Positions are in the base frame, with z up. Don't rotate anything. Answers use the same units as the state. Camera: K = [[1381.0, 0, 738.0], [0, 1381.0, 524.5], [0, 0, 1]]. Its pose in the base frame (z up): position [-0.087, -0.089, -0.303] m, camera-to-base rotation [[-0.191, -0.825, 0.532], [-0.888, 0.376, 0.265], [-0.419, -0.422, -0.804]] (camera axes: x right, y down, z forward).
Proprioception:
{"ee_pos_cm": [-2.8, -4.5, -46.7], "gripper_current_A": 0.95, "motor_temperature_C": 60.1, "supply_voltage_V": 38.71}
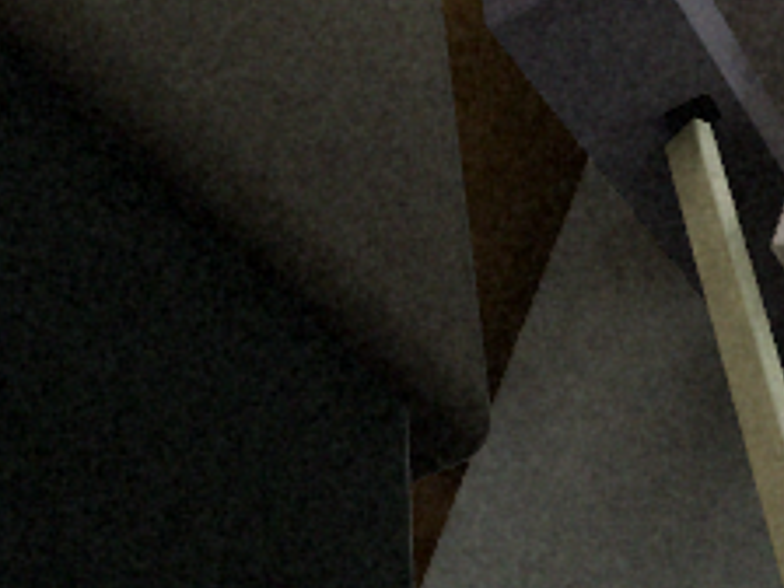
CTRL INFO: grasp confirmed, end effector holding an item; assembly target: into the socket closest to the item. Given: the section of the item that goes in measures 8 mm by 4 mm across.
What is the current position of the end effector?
[-2.8, -4.5, -46.7]
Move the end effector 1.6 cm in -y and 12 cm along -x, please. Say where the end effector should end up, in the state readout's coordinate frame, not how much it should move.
[-14.8, -6.1, -46.7]
